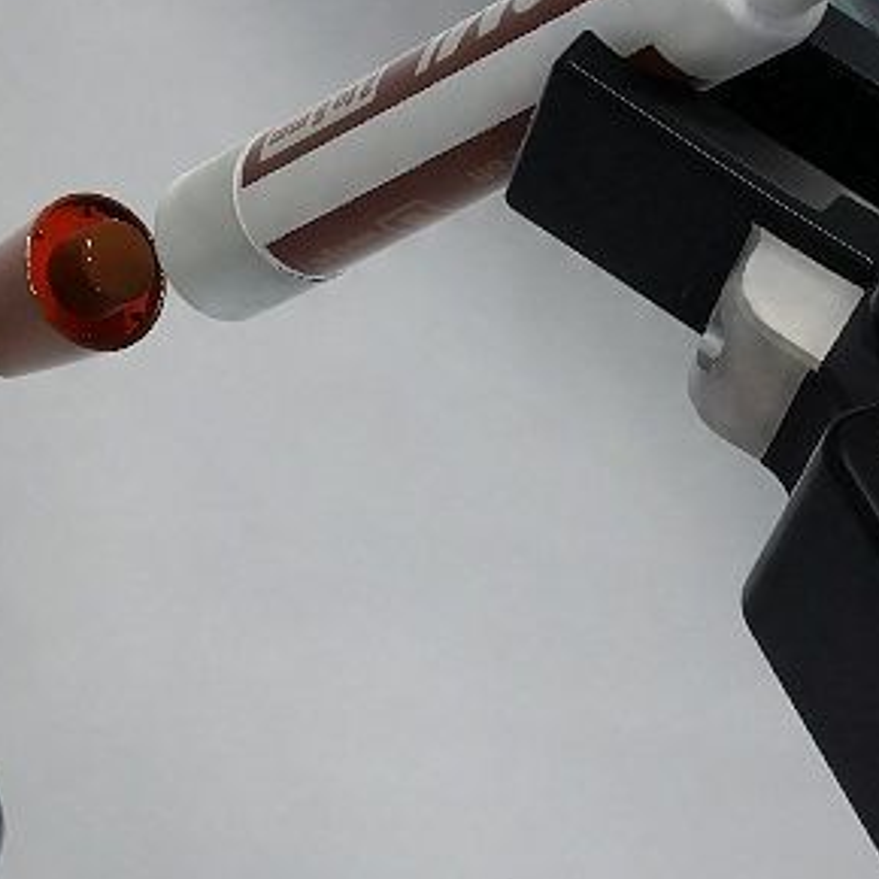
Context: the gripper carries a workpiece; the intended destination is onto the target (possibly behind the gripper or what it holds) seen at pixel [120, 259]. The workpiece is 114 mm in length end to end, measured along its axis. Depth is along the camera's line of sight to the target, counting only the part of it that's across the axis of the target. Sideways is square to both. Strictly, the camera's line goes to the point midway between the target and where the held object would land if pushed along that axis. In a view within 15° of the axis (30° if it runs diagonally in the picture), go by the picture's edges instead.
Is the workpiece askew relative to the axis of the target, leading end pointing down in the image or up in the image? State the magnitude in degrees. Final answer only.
2° down
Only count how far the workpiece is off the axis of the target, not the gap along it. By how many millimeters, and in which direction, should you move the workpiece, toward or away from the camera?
1.1 mm toward the camera
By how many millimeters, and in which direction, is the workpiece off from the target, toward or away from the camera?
1.1 mm away from the camera
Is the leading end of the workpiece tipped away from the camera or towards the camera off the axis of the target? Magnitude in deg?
3° towards
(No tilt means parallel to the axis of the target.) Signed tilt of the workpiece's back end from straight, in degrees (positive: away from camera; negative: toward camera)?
+3°
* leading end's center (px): (218, 246)
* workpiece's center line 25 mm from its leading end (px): (350, 177)
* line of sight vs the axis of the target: 35°
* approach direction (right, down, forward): [-0.54, 0.18, 0.82]
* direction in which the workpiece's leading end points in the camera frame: [-0.57, 0.23, 0.79]
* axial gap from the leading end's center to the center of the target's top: 16.7 mm
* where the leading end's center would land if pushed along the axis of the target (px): (141, 283)
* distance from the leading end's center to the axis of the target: 3.7 mm
